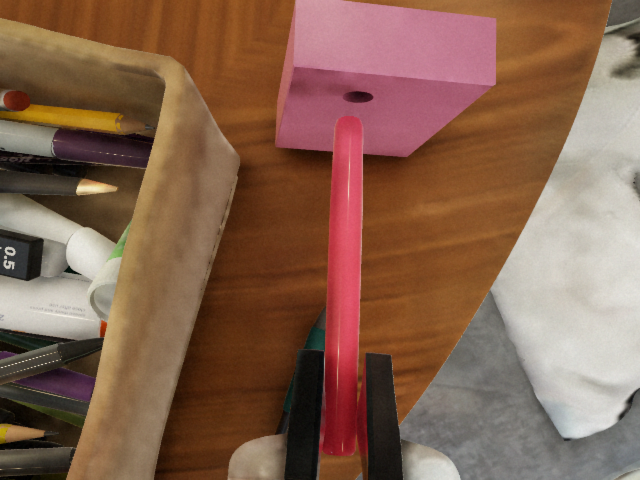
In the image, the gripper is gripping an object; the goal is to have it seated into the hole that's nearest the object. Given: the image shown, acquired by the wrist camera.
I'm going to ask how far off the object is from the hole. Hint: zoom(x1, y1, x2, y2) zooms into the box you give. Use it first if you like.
zoom(250, 70, 440, 260)
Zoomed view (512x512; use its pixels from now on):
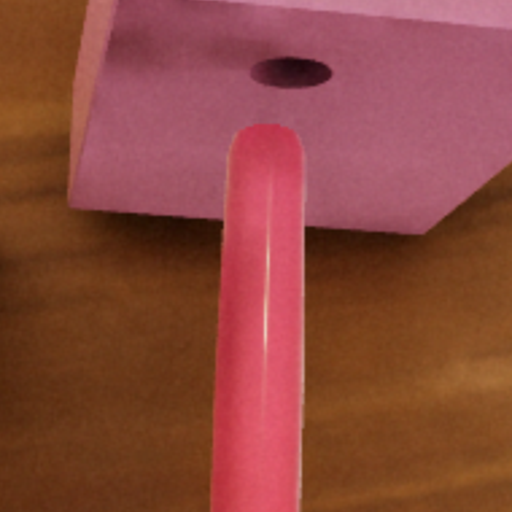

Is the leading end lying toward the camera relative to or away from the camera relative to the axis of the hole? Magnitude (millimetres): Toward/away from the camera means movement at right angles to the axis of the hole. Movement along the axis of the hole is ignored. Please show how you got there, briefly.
Leading end at (267, 132), hole at (290, 73)
Gap along the axis ≈ 10.5 mm
Pushed straight in, it lands at (269, 45)
Its miss has a component of 28.0 px toward the camera
Scale that way ≈ 3.18 px/mm
Offset = 28.0 / 3.18 = 8.8 mm
So: toward, 8.8 mm

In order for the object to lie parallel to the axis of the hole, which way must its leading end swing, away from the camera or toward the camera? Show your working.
If it were straight, the object would be seen about 71° from end-on
It's seen about 62° from end-on
Its tail end leans 71 - 62 = 9° toward the camera, so its leading end points away from the camera
So: toward

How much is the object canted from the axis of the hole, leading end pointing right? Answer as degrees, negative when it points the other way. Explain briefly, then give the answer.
Leading end at (267, 132)
30 mm back along its center line: (259, 377)
If it were straight, that would be at (258, 388)
The difference has a component of 0.7 px right
At about 8.94 px/mm, that's 0.7 / 8.94 = 0.1 mm
Its tail end leans asin(0.1 / 30) = 0° that way
So: 0
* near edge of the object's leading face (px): (267, 115)
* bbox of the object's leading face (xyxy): [232, 115, 301, 148]
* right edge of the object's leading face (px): (301, 132)
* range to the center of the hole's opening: 18.3 cm
